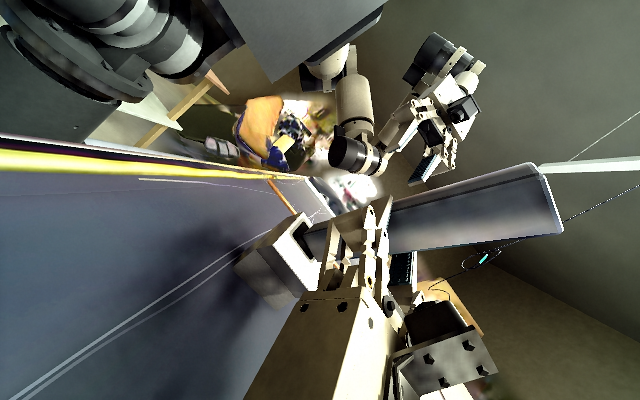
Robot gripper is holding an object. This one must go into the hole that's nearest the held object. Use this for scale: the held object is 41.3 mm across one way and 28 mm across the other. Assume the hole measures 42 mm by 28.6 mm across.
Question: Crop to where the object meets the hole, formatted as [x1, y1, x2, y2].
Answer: [240, 130, 450, 340]
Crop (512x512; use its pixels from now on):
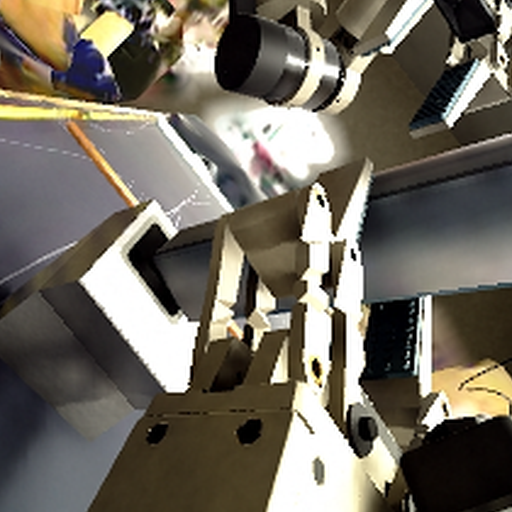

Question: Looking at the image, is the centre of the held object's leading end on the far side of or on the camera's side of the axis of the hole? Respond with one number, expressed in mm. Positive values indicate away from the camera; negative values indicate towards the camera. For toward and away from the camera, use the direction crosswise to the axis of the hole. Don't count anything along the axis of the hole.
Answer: 6

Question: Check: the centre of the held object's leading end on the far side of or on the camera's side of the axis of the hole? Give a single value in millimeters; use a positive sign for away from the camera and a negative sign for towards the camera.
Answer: 6

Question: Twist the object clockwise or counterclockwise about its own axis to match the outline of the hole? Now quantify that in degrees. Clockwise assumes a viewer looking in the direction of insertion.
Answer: counterclockwise, 7°

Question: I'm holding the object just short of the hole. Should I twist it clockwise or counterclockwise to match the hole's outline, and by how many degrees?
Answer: Counterclockwise, 7 degrees.

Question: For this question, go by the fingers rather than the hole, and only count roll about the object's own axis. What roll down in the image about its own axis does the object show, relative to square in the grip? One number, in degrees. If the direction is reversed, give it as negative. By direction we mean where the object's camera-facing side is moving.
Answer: -7

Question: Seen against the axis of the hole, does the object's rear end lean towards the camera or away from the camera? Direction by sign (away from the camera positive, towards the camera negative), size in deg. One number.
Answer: 1

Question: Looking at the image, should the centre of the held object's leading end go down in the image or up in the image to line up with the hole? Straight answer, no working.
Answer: up
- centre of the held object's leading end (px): x=183, y=276
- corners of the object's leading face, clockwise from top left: x=149, y=257, x=178, y=230, x=214, y=292, x=187, y=324
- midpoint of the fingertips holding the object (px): x=375, y=223
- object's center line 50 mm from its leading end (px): x=261, y=260
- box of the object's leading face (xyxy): [149, 230, 214, 324]
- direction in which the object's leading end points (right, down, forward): [-0.72, 0.28, 0.64]
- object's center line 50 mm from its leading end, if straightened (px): x=261, y=259
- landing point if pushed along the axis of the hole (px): x=174, y=278
